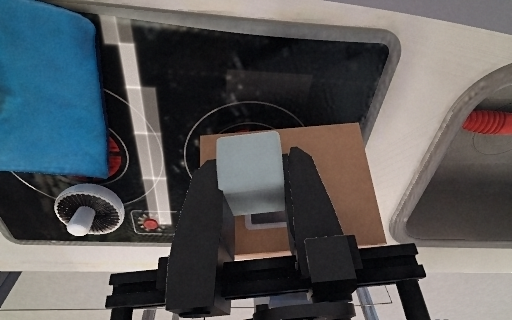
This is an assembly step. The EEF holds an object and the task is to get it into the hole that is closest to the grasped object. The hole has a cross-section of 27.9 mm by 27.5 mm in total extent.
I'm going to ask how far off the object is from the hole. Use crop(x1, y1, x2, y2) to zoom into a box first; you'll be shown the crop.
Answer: crop(160, 120, 340, 300)
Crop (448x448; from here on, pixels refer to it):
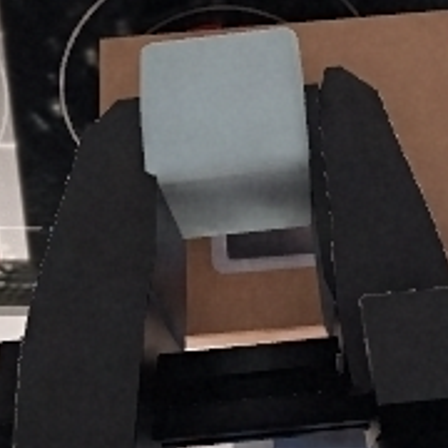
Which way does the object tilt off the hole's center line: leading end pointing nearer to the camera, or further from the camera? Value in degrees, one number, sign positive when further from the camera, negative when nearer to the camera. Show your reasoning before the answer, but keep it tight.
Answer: If it were straight, the object would be seen about 18° from end-on
It's seen about 26° from end-on
Its rear end leans 26 - 18 = 8° further from the camera, so its leading end points nearer to the camera
=> -8
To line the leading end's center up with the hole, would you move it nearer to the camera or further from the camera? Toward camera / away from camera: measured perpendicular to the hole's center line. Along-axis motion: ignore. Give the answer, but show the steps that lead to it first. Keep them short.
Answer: Leading end at (238, 169), hole at (287, 188)
Gap along the axis ≈ 27.2 mm
Pushed straight in, it lands at (243, 209)
Its miss has a component of 19.8 px nearer to the camera
Scale that way ≈ 4.72 px/mm
Offset = 19.8 / 4.72 = 4.2 mm
=> further
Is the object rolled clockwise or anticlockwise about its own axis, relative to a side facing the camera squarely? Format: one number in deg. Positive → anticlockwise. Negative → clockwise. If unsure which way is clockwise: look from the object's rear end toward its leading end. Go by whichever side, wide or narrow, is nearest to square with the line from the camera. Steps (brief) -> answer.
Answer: Across its leading end, its midline runs from (169, 177) to (308, 162)
Square to the camera, that would run from (170, 186) to (306, 153)
So it's rolled about 8° clockwise
=> -8
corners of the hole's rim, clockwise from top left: (216, 132), (345, 121), (363, 249), (224, 260)
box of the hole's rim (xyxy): [216, 121, 363, 260]
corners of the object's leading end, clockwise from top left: (167, 117), (300, 102), (316, 227), (170, 242)
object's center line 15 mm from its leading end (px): (228, 128)
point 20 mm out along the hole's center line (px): (289, 158)
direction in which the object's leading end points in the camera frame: [0.10, 0.51, 0.86]
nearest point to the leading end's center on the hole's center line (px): (290, 145)
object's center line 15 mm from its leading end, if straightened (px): (234, 140)
